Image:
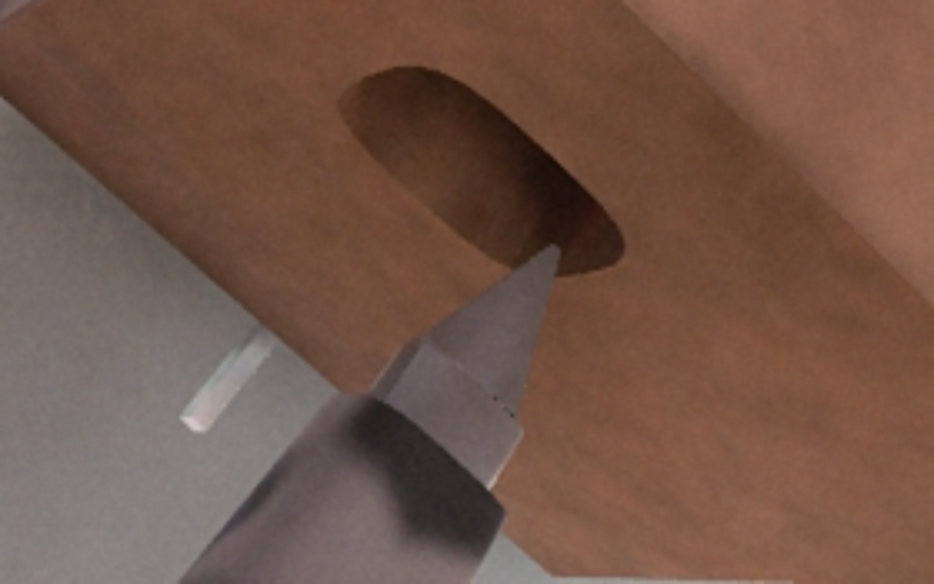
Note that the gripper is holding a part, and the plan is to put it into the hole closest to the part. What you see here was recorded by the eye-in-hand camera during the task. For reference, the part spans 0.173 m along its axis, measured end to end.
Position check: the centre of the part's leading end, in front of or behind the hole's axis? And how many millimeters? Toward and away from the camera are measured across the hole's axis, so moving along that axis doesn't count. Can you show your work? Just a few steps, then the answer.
Leading end at [555, 247], hole at [478, 176]
Gap along the axis ≈ 1.1 mm
Pushed straight in, it lands at [564, 233]
Its miss has a component of 0.8 px away from the viewer
Scale that way ≈ 6.86 px/mm
Offset = 0.8 / 6.86 = 0.1 mm
Final answer: Behind, 0.1 mm
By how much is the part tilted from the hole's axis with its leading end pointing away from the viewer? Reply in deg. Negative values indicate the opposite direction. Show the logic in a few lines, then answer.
Leading end at [555, 247]
20 mm back along its center line: [378, 515]
If it were straight, that would be at [386, 519]
The difference has a component of 1.6 px away from the viewer
At about 5.08 px/mm, that's 1.6 / 5.08 = 0.3 mm
Its rear end leans asin(0.3 / 20) = 1° that way, so its leading end points toward the viewer
Final answer: -1
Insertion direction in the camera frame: [0.49, -0.69, 0.53]
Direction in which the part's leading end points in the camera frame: [0.52, -0.68, 0.51]
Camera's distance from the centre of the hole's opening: 12.9 cm
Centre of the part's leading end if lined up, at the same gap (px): [469, 189]
